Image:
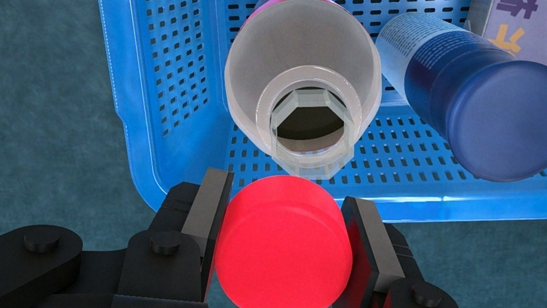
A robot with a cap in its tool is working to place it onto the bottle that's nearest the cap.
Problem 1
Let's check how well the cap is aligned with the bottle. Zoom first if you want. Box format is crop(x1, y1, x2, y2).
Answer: crop(120, 18, 410, 308)
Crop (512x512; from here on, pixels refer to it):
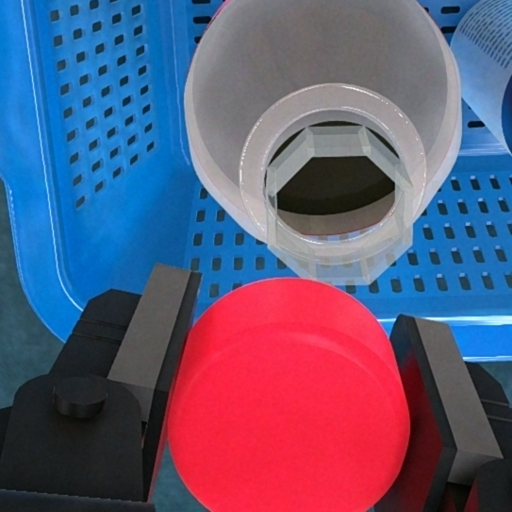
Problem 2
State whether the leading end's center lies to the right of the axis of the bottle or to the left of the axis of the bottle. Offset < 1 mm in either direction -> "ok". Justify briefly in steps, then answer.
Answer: Leading end at (286, 372), bottle at (339, 218)
Gap along the axis ≈ 22.3 mm
Pushed straight on, it lands at (286, 303)
Its miss has a component of 59.3 px left
Scale that way ≈ 6.42 px/mm
Offset = 59.3 / 6.42 = 9.2 mm
=> Left
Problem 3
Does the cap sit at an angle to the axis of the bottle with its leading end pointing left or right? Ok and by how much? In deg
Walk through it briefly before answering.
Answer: Leading end at (286, 372)
10 mm back along its center line: (288, 411)
If it were straight, that would be at (287, 412)
The difference has a component of 1.1 px right
At about 7.93 px/mm, that's 1.1 / 7.93 = 0.1 mm
Its tail end leans asin(0.1 / 10) = 1° that way, so its leading end points left
=> Left, 1°
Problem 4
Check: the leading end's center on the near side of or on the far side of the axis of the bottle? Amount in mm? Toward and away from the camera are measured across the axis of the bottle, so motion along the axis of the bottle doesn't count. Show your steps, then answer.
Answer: Leading end at (286, 372), bottle at (339, 218)
Gap along the axis ≈ 22.3 mm
Pushed straight on, it lands at (286, 303)
Its miss has a component of 81.4 px to the far side
Scale that way ≈ 5.95 px/mm
Offset = 81.4 / 5.95 = 13.7 mm
=> Far side, 13.7 mm
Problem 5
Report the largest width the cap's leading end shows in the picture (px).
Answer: 215 px
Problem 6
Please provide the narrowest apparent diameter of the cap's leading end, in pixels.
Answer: 190 px
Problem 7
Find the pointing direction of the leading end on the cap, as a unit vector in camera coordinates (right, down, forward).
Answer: [0.00, -0.35, 0.94]
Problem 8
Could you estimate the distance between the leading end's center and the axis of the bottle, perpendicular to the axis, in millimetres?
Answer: 16.5 mm
